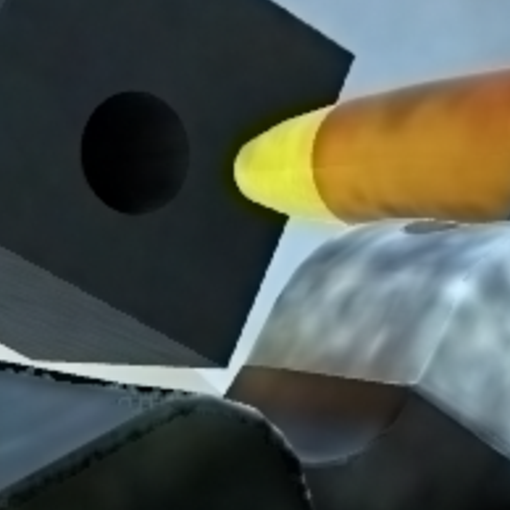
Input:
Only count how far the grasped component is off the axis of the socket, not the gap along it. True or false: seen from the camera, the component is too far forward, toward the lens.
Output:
True
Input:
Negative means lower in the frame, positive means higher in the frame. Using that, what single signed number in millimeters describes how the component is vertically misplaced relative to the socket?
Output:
-2.6 mm
